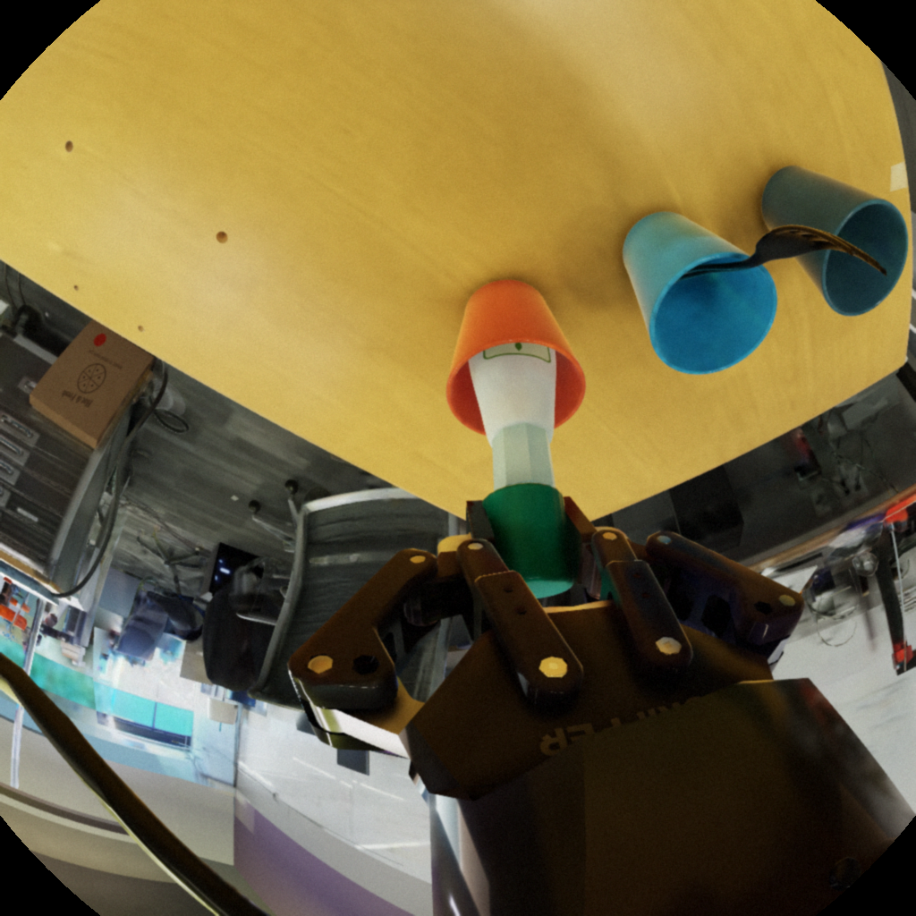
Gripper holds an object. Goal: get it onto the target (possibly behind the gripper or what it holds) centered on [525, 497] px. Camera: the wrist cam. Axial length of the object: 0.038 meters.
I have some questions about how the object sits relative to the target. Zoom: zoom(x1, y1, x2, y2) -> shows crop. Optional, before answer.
zoom(410, 400, 630, 620)
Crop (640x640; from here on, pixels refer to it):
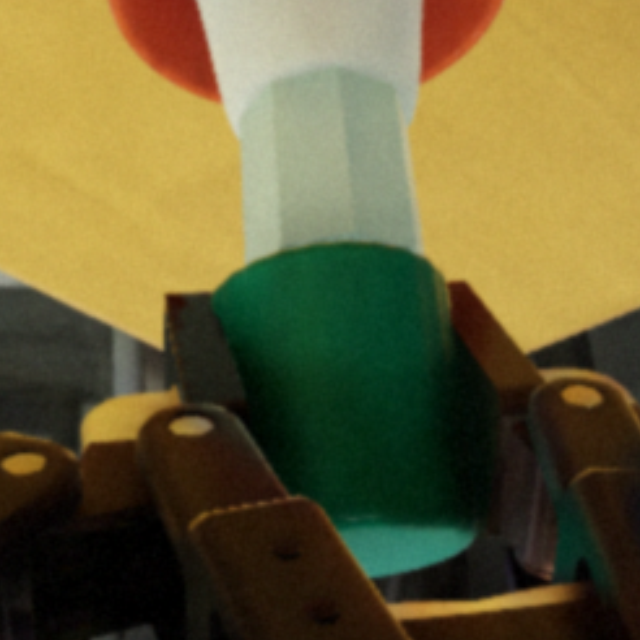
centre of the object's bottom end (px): (326, 295)
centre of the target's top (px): (338, 283)
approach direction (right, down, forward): [0.01, -0.81, 0.59]
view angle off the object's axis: 64°
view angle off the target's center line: 60°
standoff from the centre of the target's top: 9.5 mm
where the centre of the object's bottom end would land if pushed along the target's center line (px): (321, 239)
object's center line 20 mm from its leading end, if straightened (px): (336, 423)
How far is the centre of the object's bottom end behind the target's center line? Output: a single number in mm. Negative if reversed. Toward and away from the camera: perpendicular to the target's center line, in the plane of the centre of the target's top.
-13.3
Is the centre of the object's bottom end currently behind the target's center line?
no
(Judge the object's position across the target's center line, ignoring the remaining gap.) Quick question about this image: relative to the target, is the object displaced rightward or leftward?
It's displaced leftward.
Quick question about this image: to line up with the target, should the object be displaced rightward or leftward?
It should be displaced rightward.
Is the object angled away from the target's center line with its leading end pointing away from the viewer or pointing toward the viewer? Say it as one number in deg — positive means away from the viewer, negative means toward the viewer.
-3
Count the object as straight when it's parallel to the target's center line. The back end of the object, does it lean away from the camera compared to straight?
Yes
